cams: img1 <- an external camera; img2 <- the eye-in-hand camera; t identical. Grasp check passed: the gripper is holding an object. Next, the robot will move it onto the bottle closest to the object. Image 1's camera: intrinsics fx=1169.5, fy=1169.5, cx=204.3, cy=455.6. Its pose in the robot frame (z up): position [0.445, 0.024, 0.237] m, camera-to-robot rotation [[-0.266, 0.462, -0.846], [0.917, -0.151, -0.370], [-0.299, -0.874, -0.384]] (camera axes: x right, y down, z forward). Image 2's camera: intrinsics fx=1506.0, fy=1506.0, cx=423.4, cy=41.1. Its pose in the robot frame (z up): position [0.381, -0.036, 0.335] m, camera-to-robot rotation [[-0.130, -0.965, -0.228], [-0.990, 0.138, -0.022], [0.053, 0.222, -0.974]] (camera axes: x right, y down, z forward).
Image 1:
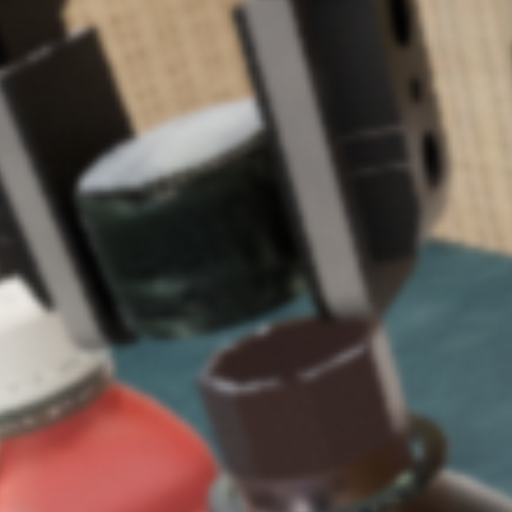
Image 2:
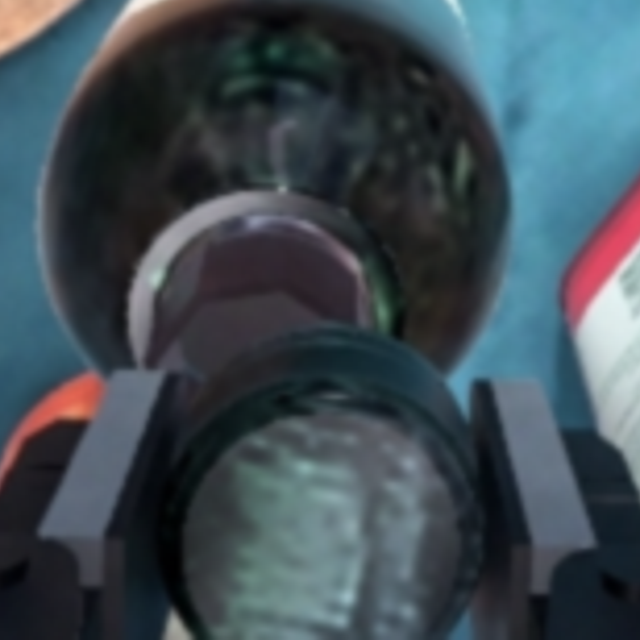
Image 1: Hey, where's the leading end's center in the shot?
(233, 281)

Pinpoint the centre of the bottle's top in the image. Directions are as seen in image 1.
(288, 348)

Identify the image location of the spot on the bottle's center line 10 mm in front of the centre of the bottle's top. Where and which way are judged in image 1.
(266, 272)

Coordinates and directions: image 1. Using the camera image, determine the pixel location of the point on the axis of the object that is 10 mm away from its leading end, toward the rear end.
(206, 209)

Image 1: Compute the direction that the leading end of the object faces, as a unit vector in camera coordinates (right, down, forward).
[0.34, 0.81, 0.48]

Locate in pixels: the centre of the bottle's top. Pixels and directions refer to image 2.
(258, 385)

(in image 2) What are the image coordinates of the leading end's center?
(325, 464)

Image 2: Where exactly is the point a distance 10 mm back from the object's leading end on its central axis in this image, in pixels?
(323, 506)

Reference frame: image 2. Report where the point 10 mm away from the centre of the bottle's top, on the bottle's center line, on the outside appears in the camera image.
(252, 431)

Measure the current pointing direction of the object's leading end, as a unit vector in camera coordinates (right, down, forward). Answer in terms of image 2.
[-0.05, -0.10, 0.99]

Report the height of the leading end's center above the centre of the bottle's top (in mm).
8.3

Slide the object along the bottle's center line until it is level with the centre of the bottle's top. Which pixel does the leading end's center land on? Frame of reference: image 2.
(326, 424)

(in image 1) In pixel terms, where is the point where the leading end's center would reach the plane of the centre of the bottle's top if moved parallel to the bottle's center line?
(251, 341)

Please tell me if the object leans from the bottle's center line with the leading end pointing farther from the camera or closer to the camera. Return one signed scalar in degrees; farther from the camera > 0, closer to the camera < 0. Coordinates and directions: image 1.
6

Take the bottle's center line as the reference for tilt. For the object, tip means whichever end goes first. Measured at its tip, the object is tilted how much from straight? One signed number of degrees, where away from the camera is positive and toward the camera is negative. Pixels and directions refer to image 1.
+6°

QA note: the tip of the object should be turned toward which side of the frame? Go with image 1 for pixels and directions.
Left

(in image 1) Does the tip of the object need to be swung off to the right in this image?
No.

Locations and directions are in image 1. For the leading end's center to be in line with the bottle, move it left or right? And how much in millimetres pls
4.2 mm right

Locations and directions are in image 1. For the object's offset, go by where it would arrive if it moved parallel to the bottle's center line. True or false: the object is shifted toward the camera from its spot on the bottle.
False

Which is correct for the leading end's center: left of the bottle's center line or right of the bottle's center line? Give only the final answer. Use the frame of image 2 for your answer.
right

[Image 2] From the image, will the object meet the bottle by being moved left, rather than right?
Yes
